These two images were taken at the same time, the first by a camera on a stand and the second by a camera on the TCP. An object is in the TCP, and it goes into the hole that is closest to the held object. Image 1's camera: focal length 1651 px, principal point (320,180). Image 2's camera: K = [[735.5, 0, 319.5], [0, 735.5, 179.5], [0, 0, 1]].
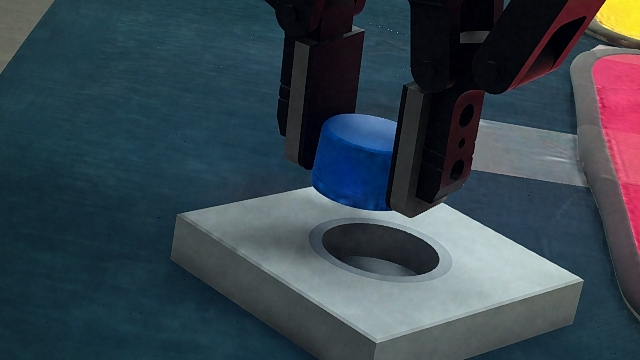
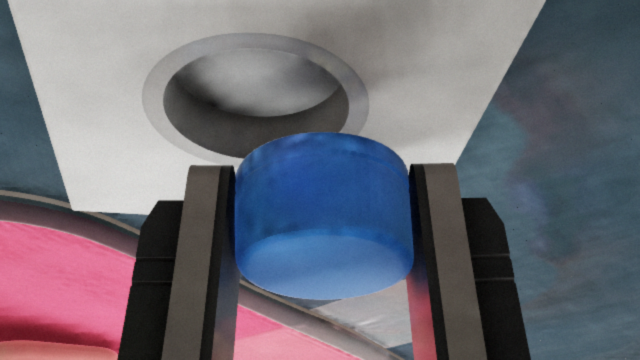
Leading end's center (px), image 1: (363,190)
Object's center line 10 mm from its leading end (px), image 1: (369,156)
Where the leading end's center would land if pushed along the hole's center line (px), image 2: (321,119)
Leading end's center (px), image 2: (322,178)
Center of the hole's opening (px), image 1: (380,248)
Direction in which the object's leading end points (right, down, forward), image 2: [-0.01, -0.86, 0.51]
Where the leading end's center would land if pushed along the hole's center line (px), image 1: (355,230)
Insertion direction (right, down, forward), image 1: [-0.17, 0.91, 0.37]
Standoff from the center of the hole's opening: 12 mm
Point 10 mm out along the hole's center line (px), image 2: (255,157)

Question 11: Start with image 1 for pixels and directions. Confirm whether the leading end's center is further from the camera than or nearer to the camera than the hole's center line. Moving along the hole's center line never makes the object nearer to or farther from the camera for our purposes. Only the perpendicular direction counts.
Further

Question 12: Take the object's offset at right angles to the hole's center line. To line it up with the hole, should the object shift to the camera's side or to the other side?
the camera's side

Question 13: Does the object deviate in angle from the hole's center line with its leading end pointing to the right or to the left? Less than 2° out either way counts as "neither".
neither
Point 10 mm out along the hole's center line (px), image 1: (387,215)
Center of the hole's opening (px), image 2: (257,109)
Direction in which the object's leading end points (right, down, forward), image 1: [-0.18, 0.91, 0.37]
